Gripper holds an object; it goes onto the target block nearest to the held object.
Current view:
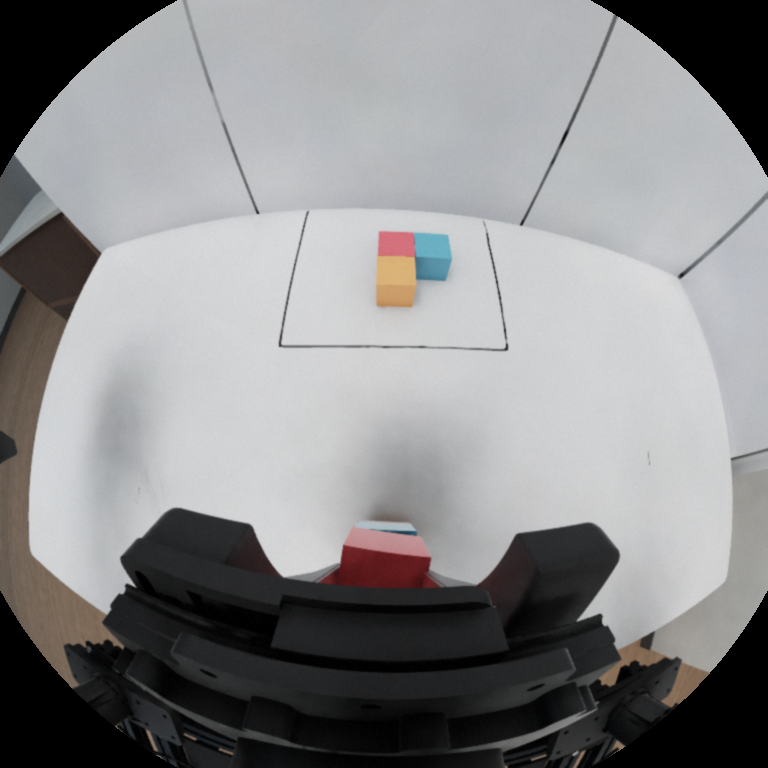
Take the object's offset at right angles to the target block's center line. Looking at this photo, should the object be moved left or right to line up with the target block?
It should be moved right.
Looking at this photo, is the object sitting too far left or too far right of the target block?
It's sitting too far left.
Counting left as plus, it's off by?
1.9 mm
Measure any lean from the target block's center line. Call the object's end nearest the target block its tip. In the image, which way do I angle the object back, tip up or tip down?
Tip down
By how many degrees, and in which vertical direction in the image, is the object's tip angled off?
4.9° up
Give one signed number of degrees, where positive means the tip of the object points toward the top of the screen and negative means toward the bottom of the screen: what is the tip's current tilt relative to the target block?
4.9
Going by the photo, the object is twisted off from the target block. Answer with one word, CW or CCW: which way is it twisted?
CW
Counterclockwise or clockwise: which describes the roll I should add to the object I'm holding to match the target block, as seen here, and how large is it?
Counterclockwise, 5.8°.
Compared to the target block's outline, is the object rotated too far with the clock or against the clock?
with
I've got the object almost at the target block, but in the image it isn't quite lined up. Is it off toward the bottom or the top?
top
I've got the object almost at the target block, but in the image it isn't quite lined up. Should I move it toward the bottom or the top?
bottom
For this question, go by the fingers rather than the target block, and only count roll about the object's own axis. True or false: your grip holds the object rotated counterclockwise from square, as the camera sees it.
False
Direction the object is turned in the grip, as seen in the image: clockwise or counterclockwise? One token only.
clockwise
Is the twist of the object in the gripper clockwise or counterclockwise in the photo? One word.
clockwise
